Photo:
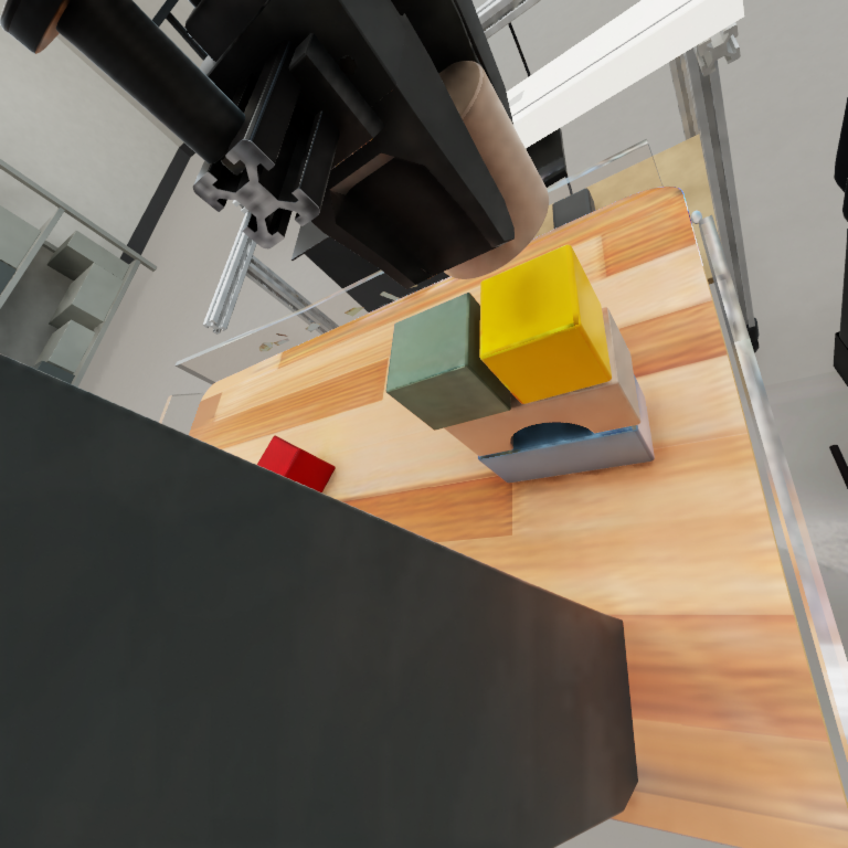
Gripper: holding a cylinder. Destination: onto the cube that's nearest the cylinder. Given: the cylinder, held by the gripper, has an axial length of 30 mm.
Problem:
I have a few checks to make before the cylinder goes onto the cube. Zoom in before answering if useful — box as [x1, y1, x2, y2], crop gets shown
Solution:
[350, 110, 680, 440]
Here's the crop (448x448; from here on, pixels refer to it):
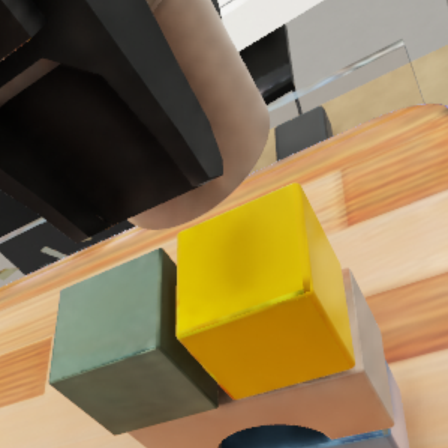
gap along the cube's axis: 25.0 mm
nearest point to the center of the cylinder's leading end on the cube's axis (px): (175, 170)
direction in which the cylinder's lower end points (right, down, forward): [0.58, 0.42, 0.70]
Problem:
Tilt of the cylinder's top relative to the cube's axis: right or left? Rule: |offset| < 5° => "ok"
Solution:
ok
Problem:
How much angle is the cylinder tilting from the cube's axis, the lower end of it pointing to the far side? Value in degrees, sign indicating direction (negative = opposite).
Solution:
0
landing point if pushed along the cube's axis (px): (250, 251)
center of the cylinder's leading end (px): (191, 162)
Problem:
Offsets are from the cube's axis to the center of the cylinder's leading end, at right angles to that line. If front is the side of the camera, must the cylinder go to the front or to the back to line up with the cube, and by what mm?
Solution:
To the back, 1.1 mm.
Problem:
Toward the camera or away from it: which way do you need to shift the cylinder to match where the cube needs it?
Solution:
Away
